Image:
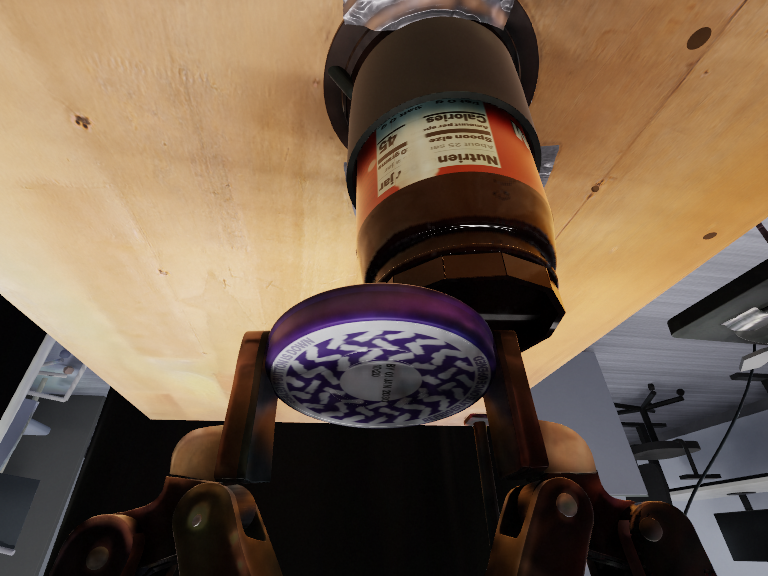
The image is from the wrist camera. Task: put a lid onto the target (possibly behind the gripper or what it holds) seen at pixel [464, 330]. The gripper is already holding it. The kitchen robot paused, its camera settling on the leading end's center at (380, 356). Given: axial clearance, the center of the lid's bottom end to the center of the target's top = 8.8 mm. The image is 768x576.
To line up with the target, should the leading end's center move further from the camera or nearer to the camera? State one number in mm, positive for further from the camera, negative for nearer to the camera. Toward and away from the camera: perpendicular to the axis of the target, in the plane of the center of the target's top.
4.1
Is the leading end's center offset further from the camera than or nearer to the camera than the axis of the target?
Nearer
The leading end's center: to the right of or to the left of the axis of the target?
Left
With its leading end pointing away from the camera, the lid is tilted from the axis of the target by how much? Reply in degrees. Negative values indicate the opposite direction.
8
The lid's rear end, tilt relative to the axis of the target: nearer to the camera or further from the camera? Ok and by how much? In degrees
Nearer, 8°
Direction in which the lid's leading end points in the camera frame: [-0.01, -0.75, 0.66]
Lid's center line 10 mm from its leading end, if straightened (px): (381, 388)
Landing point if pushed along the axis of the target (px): (380, 330)
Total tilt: 8°
